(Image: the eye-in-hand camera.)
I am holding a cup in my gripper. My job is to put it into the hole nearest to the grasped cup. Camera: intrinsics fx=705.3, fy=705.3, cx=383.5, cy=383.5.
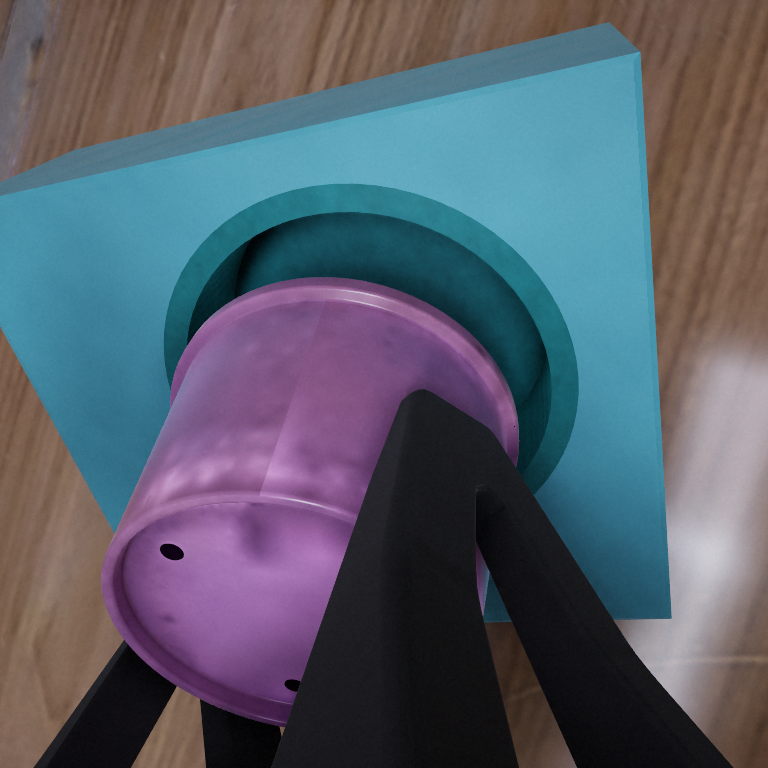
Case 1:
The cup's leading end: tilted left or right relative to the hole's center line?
Left
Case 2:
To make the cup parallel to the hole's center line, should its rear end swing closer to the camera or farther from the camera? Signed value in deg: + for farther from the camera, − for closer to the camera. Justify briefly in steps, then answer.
Leading end at x=344, y=430
30 mm back along its center line: x=305, y=565
If it were straight, that would be at x=295, y=553
The difference has a component of 8.8 px farther from the camera
At about 4.9 px/mm, that's 8.8 / 4.9 = 1.8 mm
Its rear end leans asin(1.8 / 30) = 3° that way, so its leading end points closer to the camera
=> -3
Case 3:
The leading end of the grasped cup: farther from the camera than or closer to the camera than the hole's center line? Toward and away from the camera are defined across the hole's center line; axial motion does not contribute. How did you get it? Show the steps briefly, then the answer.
Leading end at x=344, y=430, hole at x=362, y=392
Gap along the axis ≈ 5.0 mm
Pushed straight in, it lands at x=350, y=414
Its miss has a component of 24.9 px farther from the camera
Scale that way ≈ 4.56 px/mm
Offset = 24.9 / 4.56 = 5.5 mm
=> Farther
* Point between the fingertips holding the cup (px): x=314, y=506
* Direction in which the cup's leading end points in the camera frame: [0.14, -0.58, 0.80]
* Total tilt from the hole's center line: 5 deg
